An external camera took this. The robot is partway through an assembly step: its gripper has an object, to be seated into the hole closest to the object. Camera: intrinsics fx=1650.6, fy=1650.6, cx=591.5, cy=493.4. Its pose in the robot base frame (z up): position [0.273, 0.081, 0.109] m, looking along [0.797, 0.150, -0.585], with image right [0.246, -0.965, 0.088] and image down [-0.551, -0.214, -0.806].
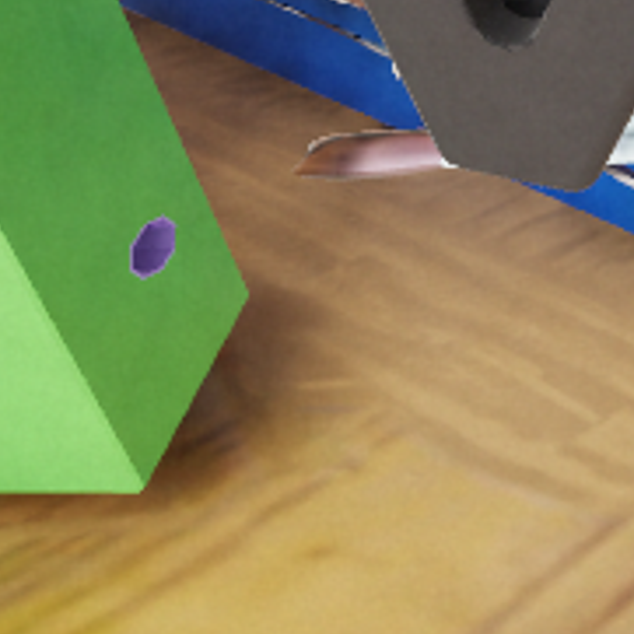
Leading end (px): x=299, y=158
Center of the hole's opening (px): x=153, y=247
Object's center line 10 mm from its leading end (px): x=390, y=152
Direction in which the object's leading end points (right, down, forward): [-0.93, -0.02, 0.37]
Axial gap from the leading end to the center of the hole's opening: 16.8 mm
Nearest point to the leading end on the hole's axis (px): x=304, y=240
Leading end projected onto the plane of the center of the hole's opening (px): x=147, y=167

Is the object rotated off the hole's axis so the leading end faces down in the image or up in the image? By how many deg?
0 degrees

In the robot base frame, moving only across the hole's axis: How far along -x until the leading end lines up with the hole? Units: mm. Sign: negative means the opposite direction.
3.3

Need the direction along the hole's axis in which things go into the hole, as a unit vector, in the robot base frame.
[0.00, 0.97, -0.25]

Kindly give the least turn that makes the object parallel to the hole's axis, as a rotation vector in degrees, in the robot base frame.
[2, 1, 4]

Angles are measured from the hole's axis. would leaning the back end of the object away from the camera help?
yes
